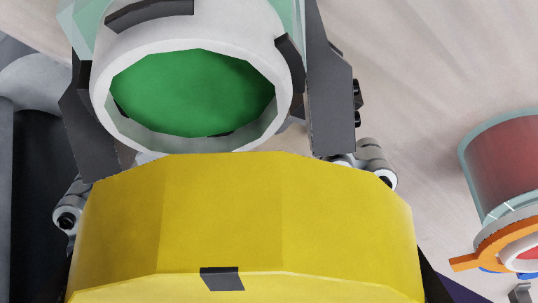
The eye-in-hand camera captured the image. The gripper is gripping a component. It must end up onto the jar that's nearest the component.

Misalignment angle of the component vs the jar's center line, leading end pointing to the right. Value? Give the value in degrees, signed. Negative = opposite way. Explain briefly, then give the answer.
Leading end at (247, 226)
10 mm back along its center line: (246, 276)
If it were straight, that would be at (250, 275)
The difference has a component of 4.0 px to the left
At about 5.34 px/mm, that's 4.0 / 5.34 = 0.7 mm
Its back end leans asin(0.7 / 10) = 4° that way, so its leading end points to the right
So: +4
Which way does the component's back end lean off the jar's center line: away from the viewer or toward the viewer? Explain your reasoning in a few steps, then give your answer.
If it were straight, the component would be seen about 65° from end-on
It's seen about 69° from end-on
Its back end leans 69 - 65 = 4° away from the viewer, so its leading end points toward the viewer
So: Away
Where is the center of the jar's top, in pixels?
(193, 110)
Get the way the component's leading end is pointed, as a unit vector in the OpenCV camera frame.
[0.00, -0.87, 0.49]
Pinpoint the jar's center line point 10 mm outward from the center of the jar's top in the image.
(193, 146)
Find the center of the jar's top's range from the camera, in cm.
11.6 cm
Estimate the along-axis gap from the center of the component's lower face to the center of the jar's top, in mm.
29.5 mm
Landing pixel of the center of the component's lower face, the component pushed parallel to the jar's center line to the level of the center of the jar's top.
(239, 109)
